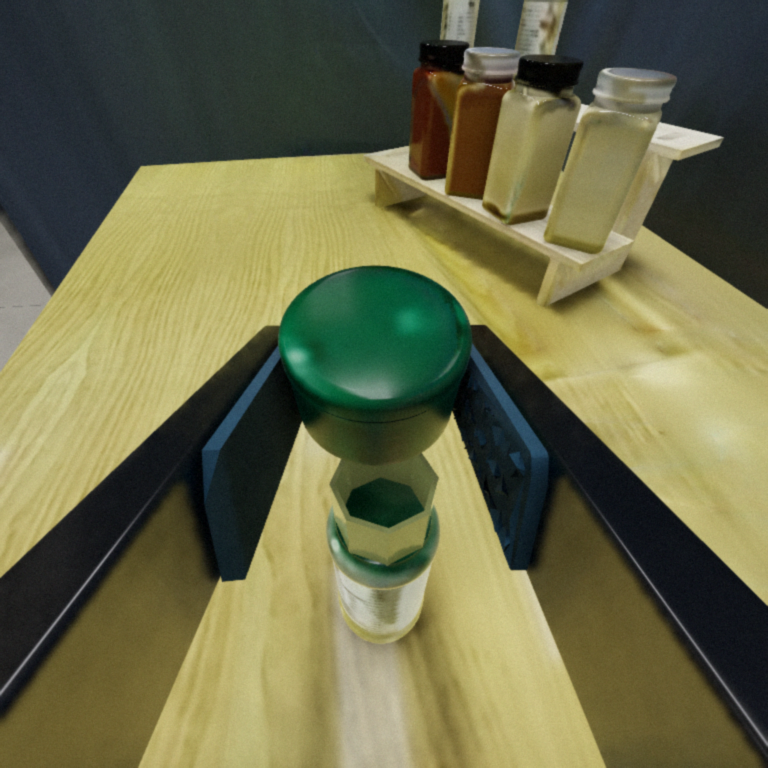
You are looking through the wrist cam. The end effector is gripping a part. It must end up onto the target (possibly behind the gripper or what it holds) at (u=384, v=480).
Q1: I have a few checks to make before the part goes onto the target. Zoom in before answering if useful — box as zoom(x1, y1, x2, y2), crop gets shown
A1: zoom(220, 190, 620, 590)
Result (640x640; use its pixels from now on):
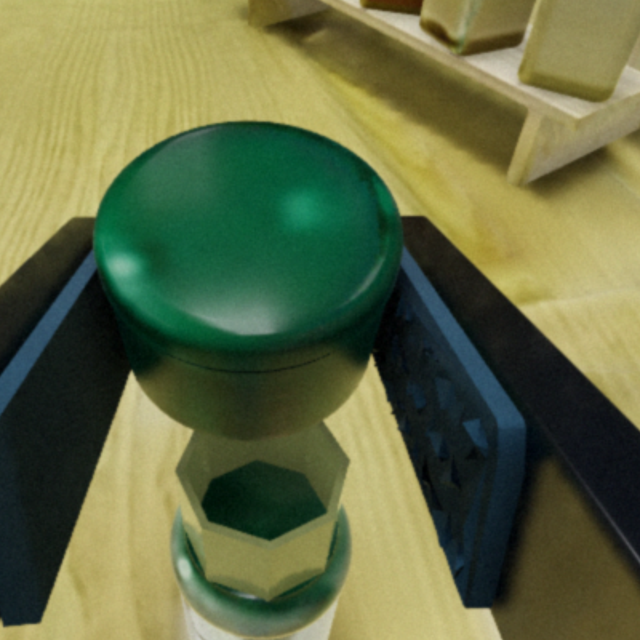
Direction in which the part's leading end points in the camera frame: [-0.01, 0.58, 0.81]
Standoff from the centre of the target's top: 27.1 mm
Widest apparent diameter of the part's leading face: 245 px
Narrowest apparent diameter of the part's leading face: 203 px
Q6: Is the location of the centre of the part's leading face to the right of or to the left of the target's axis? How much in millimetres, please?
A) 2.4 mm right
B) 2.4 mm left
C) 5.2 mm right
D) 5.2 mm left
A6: B
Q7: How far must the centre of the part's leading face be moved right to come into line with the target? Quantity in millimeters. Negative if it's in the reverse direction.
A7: +2.4
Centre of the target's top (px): (263, 464)
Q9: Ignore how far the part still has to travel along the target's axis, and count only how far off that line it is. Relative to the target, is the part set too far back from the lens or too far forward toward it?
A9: Too far back from the lens, 5.3 mm.
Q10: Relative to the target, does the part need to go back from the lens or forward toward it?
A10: Forward toward the lens, 5.3 mm.
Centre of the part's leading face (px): (249, 329)
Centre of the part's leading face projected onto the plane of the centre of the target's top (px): (249, 436)
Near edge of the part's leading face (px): (247, 443)
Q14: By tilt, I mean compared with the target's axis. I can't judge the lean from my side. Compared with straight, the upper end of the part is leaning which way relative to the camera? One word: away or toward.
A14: toward
